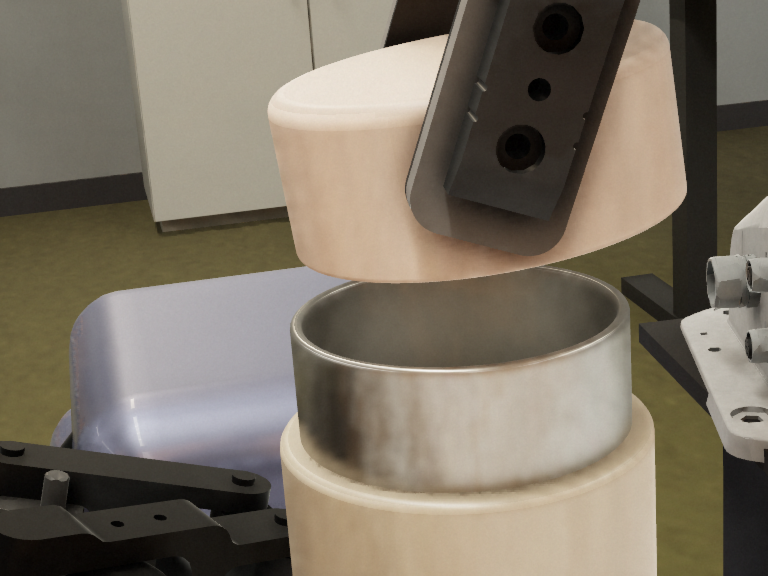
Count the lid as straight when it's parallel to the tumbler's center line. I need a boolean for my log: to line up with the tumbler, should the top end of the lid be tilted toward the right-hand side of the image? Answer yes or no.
yes
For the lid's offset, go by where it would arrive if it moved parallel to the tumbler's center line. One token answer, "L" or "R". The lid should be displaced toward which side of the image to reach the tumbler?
L
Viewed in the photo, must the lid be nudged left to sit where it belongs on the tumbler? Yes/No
Yes
